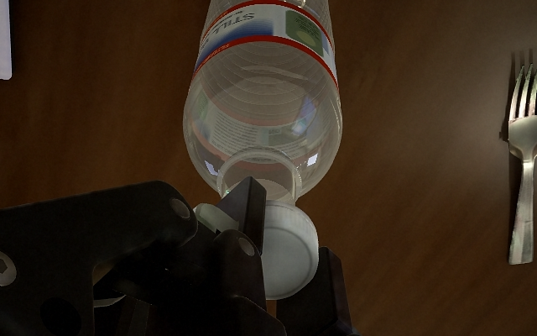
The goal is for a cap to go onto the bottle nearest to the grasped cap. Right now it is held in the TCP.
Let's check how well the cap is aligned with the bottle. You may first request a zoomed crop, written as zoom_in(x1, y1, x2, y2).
zoom_in(150, 136, 350, 336)
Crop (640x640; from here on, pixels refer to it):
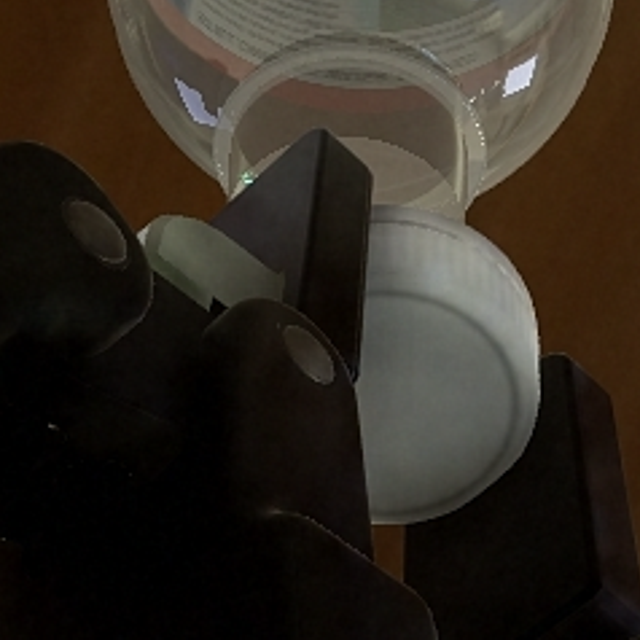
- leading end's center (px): (385, 336)
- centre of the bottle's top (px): (345, 226)
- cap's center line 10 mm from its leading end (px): (384, 395)
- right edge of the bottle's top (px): (465, 232)
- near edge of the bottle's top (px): (348, 134)
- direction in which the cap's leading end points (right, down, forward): [0.02, -0.41, 0.91]
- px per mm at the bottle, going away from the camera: 7.1
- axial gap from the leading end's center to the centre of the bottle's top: 17 mm
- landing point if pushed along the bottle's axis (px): (389, 216)
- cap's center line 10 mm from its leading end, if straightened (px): (383, 416)
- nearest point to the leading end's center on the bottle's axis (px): (338, 346)
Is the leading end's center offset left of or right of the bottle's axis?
right
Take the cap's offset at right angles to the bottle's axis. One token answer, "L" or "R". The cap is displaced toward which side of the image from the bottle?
R
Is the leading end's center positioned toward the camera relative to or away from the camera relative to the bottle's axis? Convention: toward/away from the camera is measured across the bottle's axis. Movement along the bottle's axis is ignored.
toward
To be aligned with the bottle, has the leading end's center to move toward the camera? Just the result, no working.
no
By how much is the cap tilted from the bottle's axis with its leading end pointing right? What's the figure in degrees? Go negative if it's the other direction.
0
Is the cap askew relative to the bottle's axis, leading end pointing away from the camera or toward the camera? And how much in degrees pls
away, 15 degrees
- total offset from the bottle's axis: 5 mm
